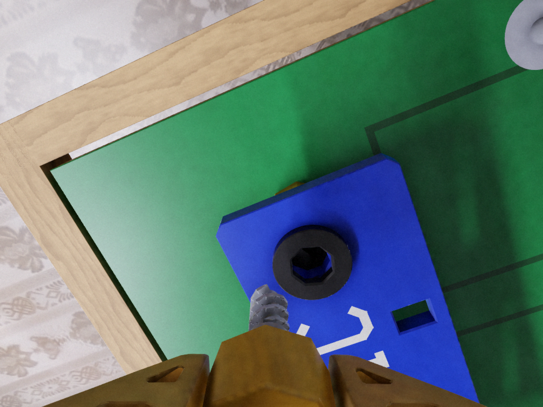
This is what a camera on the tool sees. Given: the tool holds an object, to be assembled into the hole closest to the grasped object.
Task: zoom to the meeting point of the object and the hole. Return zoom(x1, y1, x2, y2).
zoom(190, 217, 380, 407)
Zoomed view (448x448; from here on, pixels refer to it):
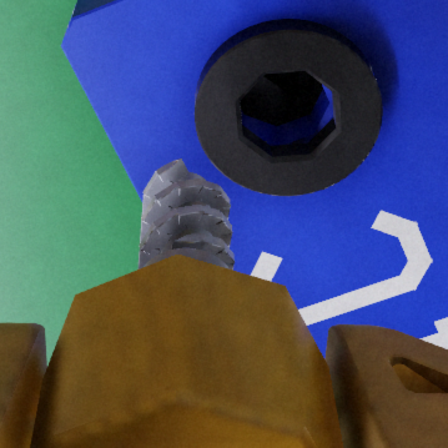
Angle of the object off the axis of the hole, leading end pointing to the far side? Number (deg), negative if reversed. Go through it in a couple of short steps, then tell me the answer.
If it were straight, the object would be seen about 33° from end-on
It's seen about 34° from end-on
Its rear end leans 34 - 33 = 1° to the far side, so its leading end points to the near side
Final answer: -1
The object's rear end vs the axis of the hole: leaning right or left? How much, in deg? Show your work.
Leading end at (185, 192)
30 mm back along its center line: (185, 382)
If it were straight, that would be at (180, 380)
The difference has a component of 4.9 px right
At about 11.15 px/mm, that's 4.9 / 11.15 = 0.4 mm
Its rear end leans asin(0.4 / 30) = 1° that way, so its leading end points left
Final answer: 1 degree right
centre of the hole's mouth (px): (288, 116)
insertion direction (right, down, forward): [0.01, -0.34, 0.94]
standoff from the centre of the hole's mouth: 10.9 mm
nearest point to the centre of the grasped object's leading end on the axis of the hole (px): (295, 162)
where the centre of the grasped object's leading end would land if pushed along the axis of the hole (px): (187, 144)
